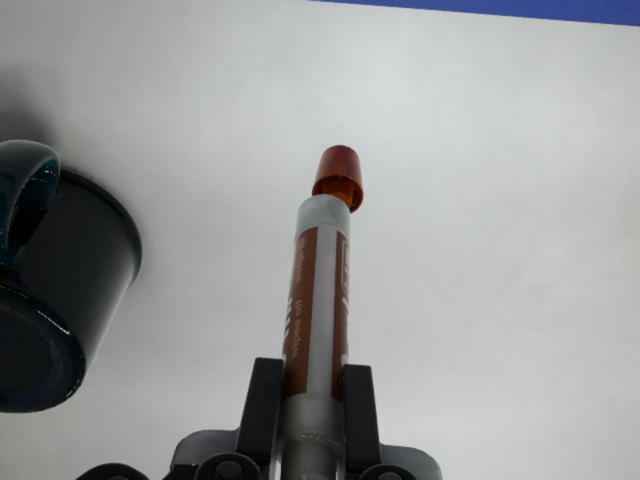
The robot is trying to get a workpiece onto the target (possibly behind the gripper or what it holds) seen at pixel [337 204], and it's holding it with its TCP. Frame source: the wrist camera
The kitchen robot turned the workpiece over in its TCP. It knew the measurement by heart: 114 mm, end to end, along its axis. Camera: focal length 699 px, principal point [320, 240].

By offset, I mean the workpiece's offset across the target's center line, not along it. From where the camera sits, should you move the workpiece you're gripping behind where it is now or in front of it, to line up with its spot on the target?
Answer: Behind

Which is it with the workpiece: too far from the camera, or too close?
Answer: Too close to the camera, 3.3 mm.

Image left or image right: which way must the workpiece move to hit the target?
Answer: Image right

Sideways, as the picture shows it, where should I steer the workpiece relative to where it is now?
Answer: Further right
